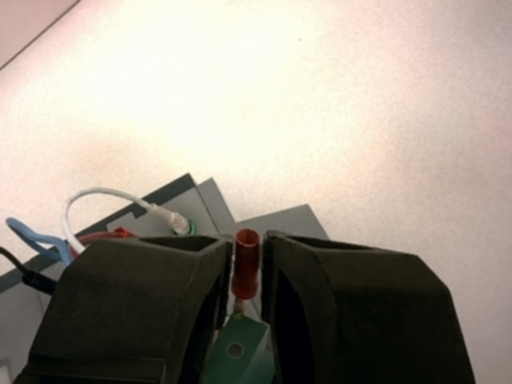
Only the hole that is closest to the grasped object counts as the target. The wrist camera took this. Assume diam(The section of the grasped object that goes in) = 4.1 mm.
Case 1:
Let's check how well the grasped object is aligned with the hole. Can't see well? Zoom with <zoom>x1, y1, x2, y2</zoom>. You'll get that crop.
<zoom>170, 254, 300, 384</zoom>
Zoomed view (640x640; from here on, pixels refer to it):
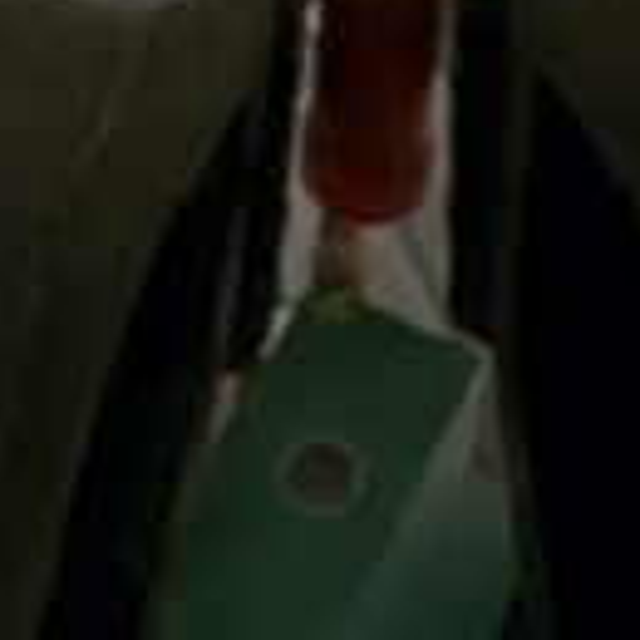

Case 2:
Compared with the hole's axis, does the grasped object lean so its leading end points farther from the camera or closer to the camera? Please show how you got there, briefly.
Leading end at [335, 310]
30 mm back along its center line: [356, 70]
If it were straight, that would be at [354, 49]
The difference has a component of 20.6 px closer to the camera
At about 13.35 px/mm, that's 20.6 / 13.35 = 1.5 mm
Its tail end leans asin(1.5 / 30) = 3° that way, so its leading end points farther from the camera
Answer: farther

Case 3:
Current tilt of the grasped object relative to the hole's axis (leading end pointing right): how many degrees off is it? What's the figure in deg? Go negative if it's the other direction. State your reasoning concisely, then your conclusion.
Leading end at [335, 310]
30 mm back along its center line: [356, 70]
If it were straight, that would be at [354, 49]
The difference has a component of 3.6 px right
At about 16.48 px/mm, that's 3.6 / 16.48 = 0.2 mm
Its tail end leans asin(0.2 / 30) = 0° that way
Answer: 0

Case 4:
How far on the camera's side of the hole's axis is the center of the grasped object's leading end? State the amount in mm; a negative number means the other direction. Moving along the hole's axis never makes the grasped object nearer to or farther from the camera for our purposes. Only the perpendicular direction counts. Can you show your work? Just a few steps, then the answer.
Leading end at [335, 310], hole at [320, 474]
Gap along the axis ≈ 4.5 mm
Pushed straight in, it lands at [332, 344]
Its miss has a component of 130.7 px farther from the camera
Scale that way ≈ 13.17 px/mm
Offset = 130.7 / 13.17 = 9.9 mm
Answer: -9.9

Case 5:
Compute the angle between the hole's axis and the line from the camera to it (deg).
27 degrees

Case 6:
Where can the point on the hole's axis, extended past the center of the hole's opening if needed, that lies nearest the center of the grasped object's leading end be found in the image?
[323, 441]

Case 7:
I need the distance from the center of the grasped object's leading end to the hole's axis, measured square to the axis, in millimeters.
9.9 mm
